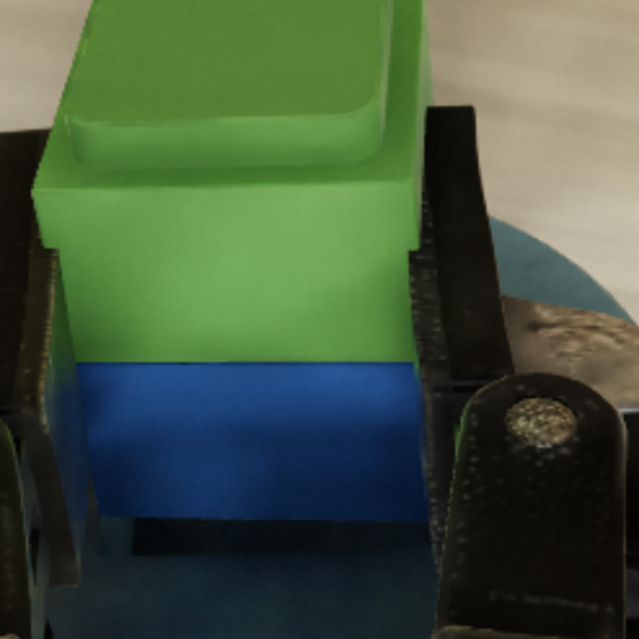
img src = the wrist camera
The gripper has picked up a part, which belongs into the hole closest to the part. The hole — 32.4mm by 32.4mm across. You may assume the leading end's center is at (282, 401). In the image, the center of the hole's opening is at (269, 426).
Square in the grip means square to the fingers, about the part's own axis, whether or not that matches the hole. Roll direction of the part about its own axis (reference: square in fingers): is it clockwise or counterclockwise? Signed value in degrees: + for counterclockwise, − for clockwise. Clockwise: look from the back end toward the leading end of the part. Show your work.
Across its leading end, its midline runs from (124, 401) to (445, 401)
Square in the fingers, that would run from (123, 412) to (444, 389)
So it's rolled about 6° clockwise
Answer: -6

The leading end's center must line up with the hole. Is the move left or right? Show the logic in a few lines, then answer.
Leading end at (282, 401), hole at (269, 426)
Gap along the axis ≈ 4.9 mm
Pushed straight in, it lands at (286, 436)
Its miss has a component of 15.9 px right
Scale that way ≈ 9.97 px/mm
Offset = 15.9 / 9.97 = 1.6 mm
Answer: left

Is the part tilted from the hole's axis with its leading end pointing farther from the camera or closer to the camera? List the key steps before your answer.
Leading end at (282, 401)
30 mm back along its center line: (248, 155)
If it were straight, that would be at (253, 162)
The difference has a component of 8.5 px farther from the camera
At about 6.79 px/mm, that's 8.5 / 6.79 = 1.3 mm
Its back end leans asin(1.3 / 30) = 2° that way, so its leading end points closer to the camera
Answer: closer

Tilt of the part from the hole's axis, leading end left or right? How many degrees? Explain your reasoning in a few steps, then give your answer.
Leading end at (282, 401)
30 mm back along its center line: (248, 155)
If it were straight, that would be at (253, 162)
The difference has a component of 4.3 px left
At about 11.08 px/mm, that's 4.3 / 11.08 = 0.4 mm
Its back end leans asin(0.4 / 30) = 1° that way, so its leading end points right
Answer: 1° right

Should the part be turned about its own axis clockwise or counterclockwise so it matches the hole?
counterclockwise

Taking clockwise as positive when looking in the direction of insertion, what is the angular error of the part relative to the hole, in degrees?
4°

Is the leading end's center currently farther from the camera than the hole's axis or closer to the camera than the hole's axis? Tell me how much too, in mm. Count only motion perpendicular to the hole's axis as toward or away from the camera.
1.6 mm closer
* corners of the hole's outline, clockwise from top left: (121, 323), (422, 309), (441, 547), (97, 557)
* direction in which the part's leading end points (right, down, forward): [0.15, 0.84, 0.52]
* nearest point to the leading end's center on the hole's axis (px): (264, 391)
